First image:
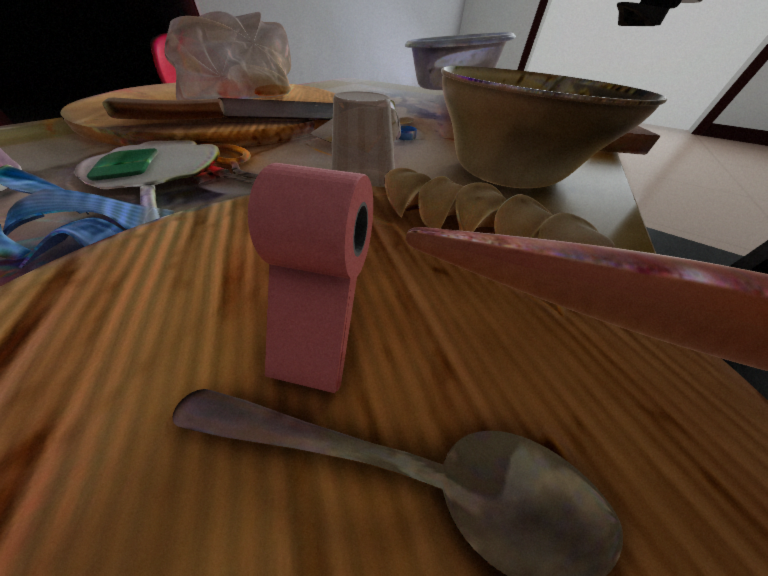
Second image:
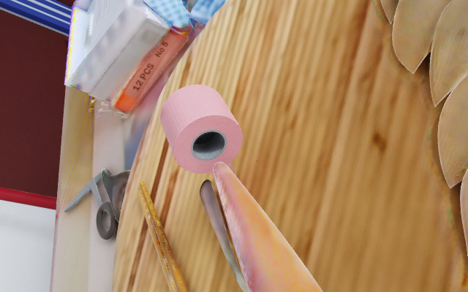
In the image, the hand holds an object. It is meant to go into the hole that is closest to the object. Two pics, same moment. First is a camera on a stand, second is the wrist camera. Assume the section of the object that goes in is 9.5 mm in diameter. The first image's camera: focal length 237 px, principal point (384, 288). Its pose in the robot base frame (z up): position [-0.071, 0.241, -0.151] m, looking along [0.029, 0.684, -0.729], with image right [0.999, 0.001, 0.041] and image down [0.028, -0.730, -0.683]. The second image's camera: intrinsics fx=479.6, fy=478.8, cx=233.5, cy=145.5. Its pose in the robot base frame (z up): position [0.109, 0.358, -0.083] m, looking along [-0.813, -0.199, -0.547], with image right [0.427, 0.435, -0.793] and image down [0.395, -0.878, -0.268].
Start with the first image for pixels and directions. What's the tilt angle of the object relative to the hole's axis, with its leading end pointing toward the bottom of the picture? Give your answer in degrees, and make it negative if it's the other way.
-5
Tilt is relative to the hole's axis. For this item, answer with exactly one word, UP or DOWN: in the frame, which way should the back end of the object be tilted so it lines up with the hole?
UP
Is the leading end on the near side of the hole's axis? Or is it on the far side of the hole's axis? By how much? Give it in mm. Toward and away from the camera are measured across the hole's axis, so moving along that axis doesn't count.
0 mm
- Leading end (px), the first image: (406, 235)
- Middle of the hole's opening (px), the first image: (361, 230)
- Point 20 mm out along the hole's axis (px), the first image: (421, 239)
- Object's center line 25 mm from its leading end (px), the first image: (484, 254)
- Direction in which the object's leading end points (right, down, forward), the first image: [-0.96, -0.26, 0.10]
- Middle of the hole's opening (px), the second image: (208, 145)
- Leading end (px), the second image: (217, 164)
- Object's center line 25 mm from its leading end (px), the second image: (238, 204)
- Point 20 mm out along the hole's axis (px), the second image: (222, 171)
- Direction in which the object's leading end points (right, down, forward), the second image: [-0.35, -0.62, 0.70]
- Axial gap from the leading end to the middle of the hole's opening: 15 mm
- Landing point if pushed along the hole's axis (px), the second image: (207, 145)
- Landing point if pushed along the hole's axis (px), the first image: (361, 228)
